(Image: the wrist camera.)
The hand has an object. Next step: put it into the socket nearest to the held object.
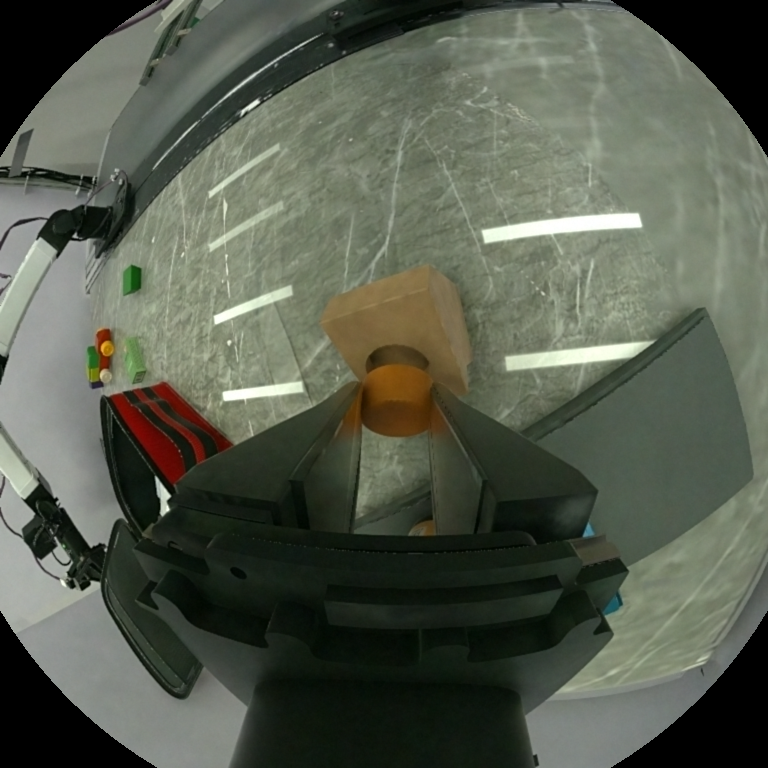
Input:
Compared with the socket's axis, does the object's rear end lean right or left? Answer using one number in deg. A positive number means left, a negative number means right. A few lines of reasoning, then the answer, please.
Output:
Leading end at [398, 387]
10 mm back along its center line: [397, 409]
If it were straight, that would be at [395, 407]
The difference has a component of 2.3 px right
At about 2.67 px/mm, that's 2.3 / 2.67 = 0.9 mm
Its rear end leans asin(0.9 / 10) = 5° that way, so its leading end points left
Answer: -5

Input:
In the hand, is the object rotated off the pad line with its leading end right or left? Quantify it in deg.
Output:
right, 1 degree

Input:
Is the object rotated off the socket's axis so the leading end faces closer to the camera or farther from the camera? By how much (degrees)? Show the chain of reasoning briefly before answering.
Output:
Leading end at [398, 387]
10 mm back along its center line: [397, 409]
If it were straight, that would be at [395, 407]
The difference has a component of 1.5 px farther from the camera
At about 1.64 px/mm, that's 1.5 / 1.64 = 0.9 mm
Its rear end leans asin(0.9 / 10) = 5° that way, so its leading end points closer to the camera
Answer: closer, 5 degrees

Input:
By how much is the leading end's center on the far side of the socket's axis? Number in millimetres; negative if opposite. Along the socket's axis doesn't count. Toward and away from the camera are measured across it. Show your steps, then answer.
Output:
Leading end at [398, 387], socket at [397, 369]
Gap along the axis ≈ 16.2 mm
Pushed straight in, it lands at [401, 360]
Its miss has a component of 10.1 px closer to the camera
Scale that way ≈ 1.64 px/mm
Offset = 10.1 / 1.64 = 6.2 mm
Answer: -6.2
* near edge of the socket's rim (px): [401, 344]
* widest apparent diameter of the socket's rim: 65 px
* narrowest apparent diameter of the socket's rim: 46 px
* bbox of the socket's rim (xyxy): [365, 344, 430, 391]
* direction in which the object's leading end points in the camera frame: [0.05, -0.80, 0.60]
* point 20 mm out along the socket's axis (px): [392, 404]
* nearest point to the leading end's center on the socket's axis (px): [393, 397]
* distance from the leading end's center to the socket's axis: 6.2 mm
